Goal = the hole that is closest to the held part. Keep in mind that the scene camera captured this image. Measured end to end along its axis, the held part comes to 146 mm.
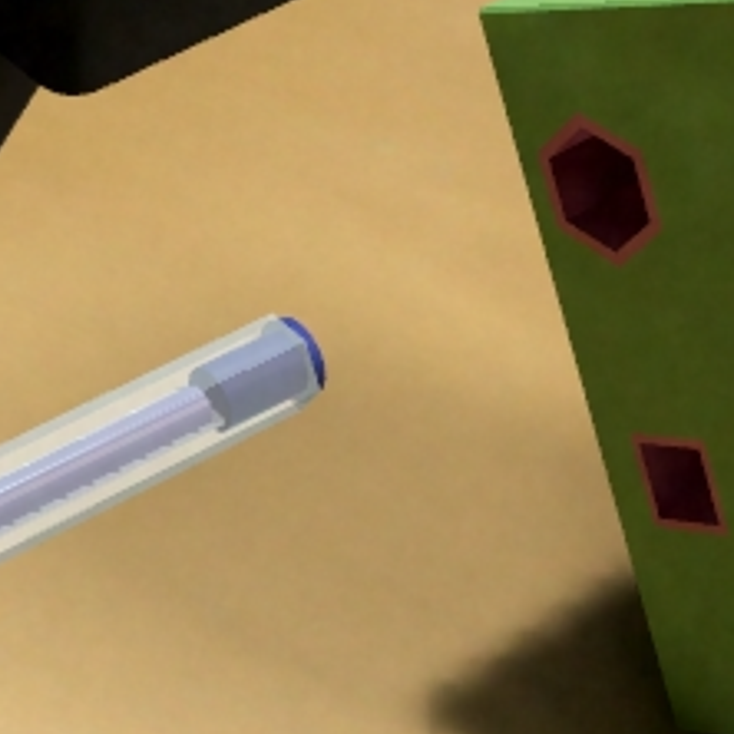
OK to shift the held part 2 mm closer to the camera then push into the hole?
Not yet. That move goes the wrong way. Tilt the held part's back end 4° closer to the camera, pivoting on its leading end. Move the held part 2 mm farther from the camera. Then slide it straight in.

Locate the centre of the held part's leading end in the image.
(300, 349)

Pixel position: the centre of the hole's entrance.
(598, 190)

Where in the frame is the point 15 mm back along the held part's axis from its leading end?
(145, 426)

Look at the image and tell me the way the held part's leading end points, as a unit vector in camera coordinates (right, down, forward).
[0.77, -0.37, 0.52]

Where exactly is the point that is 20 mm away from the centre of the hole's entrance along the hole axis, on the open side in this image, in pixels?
(431, 279)

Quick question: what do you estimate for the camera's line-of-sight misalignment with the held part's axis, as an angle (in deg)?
60

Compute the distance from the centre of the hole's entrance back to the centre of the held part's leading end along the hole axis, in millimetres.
36

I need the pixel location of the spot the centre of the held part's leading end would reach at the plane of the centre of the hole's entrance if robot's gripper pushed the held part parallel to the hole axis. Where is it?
(614, 181)

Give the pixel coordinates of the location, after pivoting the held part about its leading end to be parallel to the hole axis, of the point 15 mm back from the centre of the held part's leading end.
(153, 428)
